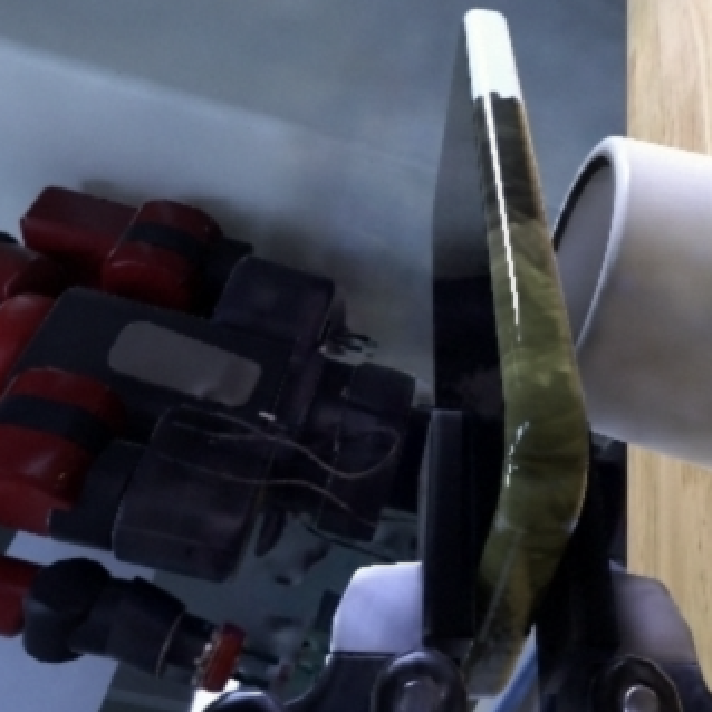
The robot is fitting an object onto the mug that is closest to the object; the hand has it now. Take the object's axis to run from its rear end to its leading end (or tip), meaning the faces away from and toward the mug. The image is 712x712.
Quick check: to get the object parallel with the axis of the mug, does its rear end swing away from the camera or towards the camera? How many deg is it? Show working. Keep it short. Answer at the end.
If it were straight, the object would be seen about 81° from end-on
It's seen about 79° from end-on
Its rear end leans 81 - 79 = 2° towards the camera, so its leading end points away from the camera
Answer: Away, 2°
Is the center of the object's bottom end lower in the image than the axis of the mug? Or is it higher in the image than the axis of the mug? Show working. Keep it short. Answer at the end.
Leading end at (507, 285), mug at (566, 271)
Gap along the axis ≈ 14.9 mm
Pushed straight on, it lands at (570, 302)
Its miss has a component of 29.3 px down in the image
Scale that way ≈ 4.27 px/mm
Offset = 29.3 / 4.27 = 6.9 mm
Answer: Lower
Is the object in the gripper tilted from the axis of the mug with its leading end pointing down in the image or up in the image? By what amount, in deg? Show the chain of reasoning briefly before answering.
Leading end at (507, 285)
10 mm back along its center line: (463, 281)
If it were straight, that would be at (464, 273)
The difference has a component of 8.4 px down in the image
At about 4.52 px/mm, that's 8.4 / 4.52 = 1.9 mm
Its rear end leans asin(1.9 / 10) = 11° that way, so its leading end points up in the image
Answer: Up, 11°
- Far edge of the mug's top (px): (540, 266)
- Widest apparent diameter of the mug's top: 285 px
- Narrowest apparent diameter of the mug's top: 64 px
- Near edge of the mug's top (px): (604, 278)
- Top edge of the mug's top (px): (604, 135)
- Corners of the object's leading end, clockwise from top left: (508, 4), (610, 468), (506, 707), (468, 216)
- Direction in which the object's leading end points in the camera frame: [0.98, 0.09, 0.18]
